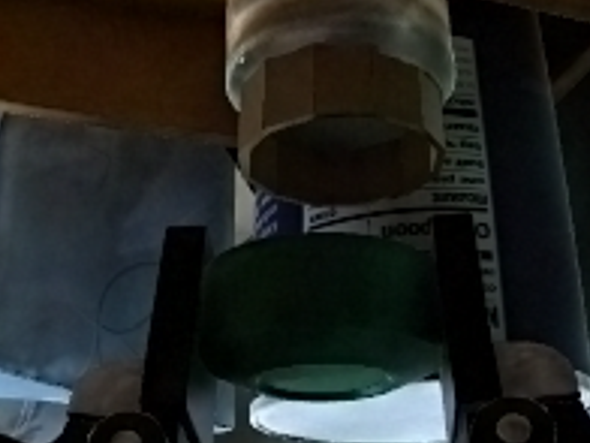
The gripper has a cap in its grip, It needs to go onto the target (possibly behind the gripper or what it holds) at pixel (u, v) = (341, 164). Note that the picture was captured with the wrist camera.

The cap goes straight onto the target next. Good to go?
Not yet. Shift the cap 3.8 mm right and 10.2 mm toward the camera. Then slide it straight on.
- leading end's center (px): (322,279)
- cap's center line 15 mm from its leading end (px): (323,364)
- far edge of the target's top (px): (341,208)
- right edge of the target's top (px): (445,161)
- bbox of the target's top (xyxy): [238, 112, 444, 207]
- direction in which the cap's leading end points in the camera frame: [-0.02, -0.82, 0.57]
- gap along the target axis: 16.7 mm
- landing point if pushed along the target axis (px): (320,191)
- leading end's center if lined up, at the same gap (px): (344,257)
